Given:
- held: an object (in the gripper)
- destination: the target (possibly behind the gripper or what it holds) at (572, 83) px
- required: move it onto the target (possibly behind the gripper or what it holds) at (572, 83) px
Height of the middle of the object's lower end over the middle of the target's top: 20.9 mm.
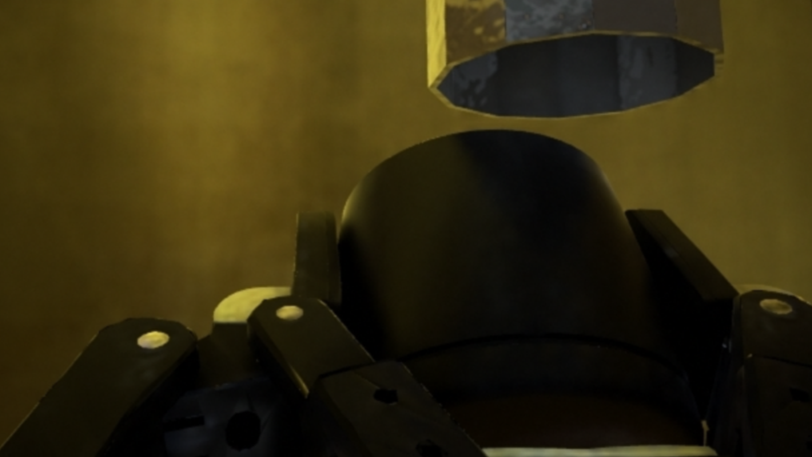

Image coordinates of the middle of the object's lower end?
(474, 217)
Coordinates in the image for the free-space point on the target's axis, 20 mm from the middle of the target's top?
(578, 194)
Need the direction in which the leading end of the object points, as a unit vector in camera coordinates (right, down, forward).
[-0.02, -0.79, 0.62]
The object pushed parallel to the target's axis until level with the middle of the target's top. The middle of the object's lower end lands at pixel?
(471, 111)
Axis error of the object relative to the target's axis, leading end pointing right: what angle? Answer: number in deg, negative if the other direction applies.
-7
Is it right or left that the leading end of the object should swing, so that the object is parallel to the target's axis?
Right
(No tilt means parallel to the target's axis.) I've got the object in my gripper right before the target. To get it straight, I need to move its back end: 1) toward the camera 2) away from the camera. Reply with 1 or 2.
2
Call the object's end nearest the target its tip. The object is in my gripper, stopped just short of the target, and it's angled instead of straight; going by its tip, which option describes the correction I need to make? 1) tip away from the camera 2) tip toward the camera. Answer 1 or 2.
2
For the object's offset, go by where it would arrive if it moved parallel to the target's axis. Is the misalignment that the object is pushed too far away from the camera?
Yes
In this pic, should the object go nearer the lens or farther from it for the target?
Nearer
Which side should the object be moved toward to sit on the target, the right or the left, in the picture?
right
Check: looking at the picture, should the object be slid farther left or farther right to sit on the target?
Farther right
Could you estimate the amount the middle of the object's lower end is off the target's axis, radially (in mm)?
23.3
